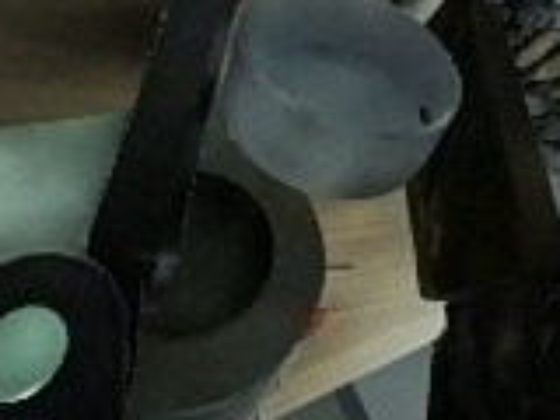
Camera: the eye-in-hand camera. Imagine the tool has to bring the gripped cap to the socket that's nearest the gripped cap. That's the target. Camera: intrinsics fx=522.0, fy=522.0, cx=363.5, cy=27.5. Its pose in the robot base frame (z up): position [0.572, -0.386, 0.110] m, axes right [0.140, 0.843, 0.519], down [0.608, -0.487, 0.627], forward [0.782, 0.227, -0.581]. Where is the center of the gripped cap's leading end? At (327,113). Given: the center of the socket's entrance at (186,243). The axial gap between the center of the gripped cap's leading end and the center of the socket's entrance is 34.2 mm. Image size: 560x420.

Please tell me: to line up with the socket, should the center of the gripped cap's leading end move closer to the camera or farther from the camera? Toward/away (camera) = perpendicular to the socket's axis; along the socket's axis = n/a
Closer
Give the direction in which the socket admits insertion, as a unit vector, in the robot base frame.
[0.84, -0.54, 0.00]
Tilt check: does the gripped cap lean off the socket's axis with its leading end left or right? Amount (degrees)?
Right, 0.1°
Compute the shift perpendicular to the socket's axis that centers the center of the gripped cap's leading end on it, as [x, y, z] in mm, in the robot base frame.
[-6.0, -9.4, -6.6]
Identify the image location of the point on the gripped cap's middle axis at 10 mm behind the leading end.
(351,56)
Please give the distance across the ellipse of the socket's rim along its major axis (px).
191 px
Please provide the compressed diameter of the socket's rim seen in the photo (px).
167 px
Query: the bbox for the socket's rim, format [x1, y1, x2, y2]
[85, 169, 274, 338]
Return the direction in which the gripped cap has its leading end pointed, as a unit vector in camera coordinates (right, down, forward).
[-0.33, 0.77, 0.54]
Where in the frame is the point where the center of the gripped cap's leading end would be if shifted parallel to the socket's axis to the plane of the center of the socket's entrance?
(266,254)
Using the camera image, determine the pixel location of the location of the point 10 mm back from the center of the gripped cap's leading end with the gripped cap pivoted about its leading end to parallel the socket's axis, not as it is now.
(351,56)
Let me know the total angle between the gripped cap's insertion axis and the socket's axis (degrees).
0.2°
